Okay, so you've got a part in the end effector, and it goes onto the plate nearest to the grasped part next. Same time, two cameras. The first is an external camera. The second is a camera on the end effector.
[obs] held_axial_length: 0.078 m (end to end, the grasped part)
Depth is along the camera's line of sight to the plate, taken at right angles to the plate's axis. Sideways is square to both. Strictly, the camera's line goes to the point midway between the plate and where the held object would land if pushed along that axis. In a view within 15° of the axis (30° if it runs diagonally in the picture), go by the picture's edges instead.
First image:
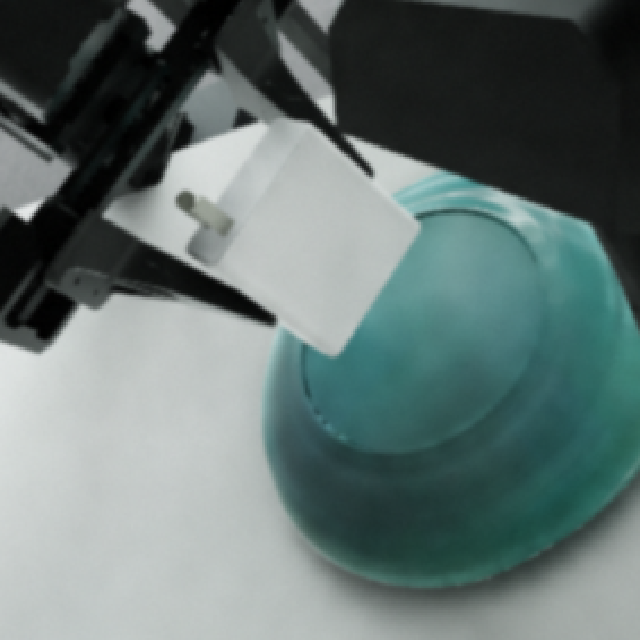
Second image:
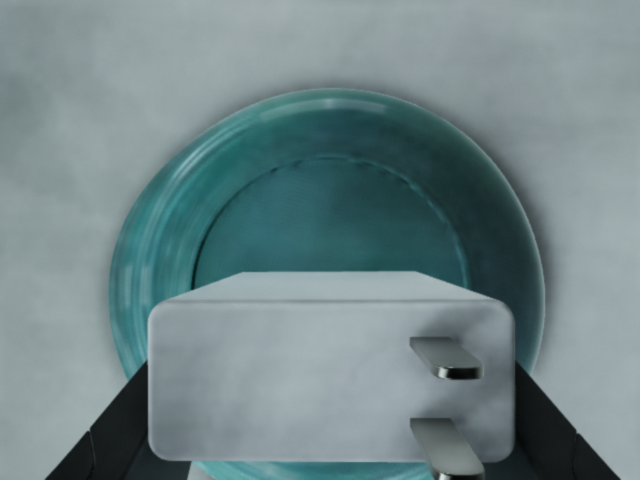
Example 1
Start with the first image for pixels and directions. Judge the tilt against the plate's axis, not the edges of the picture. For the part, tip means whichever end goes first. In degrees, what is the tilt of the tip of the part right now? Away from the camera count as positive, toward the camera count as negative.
-5.1°
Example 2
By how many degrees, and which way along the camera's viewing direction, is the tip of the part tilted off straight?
5.1° toward the camera
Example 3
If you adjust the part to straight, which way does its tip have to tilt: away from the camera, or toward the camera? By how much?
Away from the camera, 5.1 degrees
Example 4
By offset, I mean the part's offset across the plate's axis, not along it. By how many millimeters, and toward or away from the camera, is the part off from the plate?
6 mm away from the camera.
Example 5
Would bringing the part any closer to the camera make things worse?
No
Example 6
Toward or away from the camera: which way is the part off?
Away from the camera
